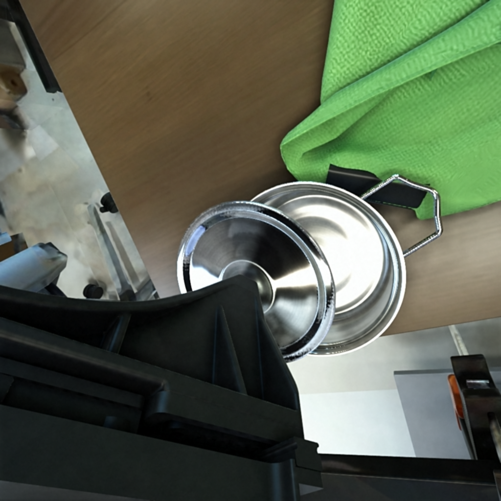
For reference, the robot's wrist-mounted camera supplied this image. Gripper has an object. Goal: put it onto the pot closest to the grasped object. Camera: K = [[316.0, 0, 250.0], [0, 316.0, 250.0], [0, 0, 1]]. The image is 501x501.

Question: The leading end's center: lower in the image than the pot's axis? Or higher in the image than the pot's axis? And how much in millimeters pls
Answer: lower, 10 mm
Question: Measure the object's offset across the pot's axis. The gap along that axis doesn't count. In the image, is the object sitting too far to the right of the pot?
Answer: No
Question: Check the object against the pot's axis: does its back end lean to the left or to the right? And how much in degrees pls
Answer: left, 4 degrees
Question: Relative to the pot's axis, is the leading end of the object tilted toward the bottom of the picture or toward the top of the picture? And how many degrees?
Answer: up, 1 degree
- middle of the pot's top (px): x=303, y=275
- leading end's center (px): x=248, y=286
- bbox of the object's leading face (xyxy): [179, 200, 336, 362]
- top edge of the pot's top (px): x=308, y=181
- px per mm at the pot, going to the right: 1.9
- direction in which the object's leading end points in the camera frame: [0.44, -0.30, 0.85]
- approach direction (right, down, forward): [0.38, -0.28, 0.88]
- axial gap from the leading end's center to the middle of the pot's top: 5 mm
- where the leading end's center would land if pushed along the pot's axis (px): x=251, y=283
